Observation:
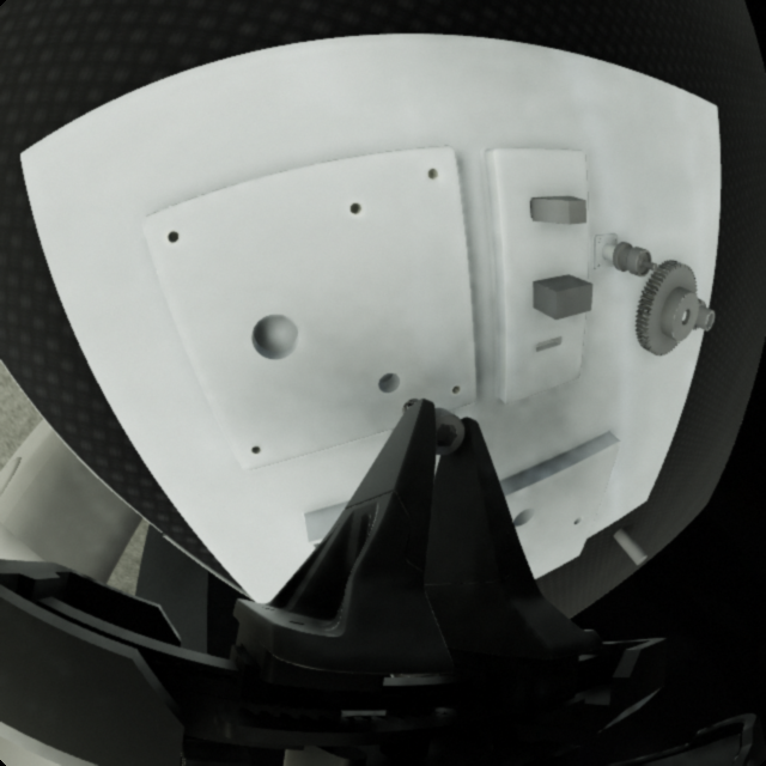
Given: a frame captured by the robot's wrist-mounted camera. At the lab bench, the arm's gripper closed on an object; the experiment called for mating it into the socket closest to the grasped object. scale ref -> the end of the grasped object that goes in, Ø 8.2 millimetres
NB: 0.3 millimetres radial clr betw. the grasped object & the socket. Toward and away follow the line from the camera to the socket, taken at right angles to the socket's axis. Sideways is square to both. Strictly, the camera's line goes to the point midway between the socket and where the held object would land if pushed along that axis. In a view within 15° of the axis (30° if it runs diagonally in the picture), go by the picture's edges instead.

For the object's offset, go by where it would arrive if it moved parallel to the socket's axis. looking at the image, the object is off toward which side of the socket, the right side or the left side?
the right side
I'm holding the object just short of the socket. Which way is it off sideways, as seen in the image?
Right.
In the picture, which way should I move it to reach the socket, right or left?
left
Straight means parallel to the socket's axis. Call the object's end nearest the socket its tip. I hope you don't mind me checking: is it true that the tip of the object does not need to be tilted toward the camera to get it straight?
No
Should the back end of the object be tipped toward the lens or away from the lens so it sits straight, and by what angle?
Away from the lens, 13°
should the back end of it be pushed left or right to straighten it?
left
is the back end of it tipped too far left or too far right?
right
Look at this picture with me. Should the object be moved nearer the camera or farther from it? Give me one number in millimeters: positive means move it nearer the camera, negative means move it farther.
+1.3 mm
